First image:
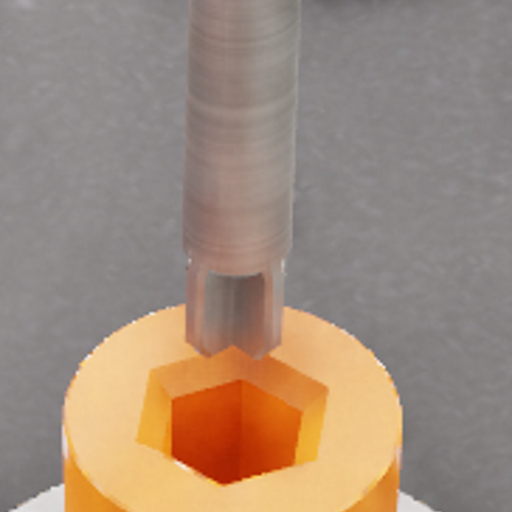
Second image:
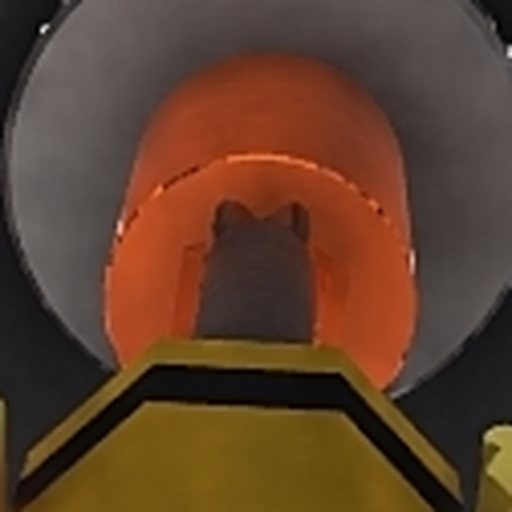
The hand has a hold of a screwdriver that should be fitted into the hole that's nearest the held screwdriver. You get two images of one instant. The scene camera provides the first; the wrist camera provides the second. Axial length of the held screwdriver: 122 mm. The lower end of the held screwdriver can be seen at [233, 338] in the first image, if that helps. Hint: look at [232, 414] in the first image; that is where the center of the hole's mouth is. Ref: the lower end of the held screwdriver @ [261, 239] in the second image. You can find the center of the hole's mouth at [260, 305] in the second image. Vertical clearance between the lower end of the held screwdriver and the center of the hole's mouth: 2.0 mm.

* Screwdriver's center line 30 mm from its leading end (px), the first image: [243, 42]
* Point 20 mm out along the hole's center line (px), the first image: [236, 238]
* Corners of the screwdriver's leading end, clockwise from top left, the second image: [220, 195], [306, 199], [301, 284], [216, 279]
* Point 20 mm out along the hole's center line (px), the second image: [252, 405]
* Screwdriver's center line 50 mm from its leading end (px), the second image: [246, 447]
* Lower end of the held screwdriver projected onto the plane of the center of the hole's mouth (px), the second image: [261, 231]
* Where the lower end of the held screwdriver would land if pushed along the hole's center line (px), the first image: [233, 355]
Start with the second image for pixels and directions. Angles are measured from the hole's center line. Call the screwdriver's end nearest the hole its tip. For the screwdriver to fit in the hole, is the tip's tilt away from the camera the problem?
Yes
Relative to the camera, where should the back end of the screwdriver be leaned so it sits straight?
Away from the camera
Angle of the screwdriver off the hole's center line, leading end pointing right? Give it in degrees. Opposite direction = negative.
0
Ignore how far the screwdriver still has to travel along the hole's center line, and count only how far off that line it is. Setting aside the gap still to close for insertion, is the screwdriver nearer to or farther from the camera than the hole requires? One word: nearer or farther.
nearer
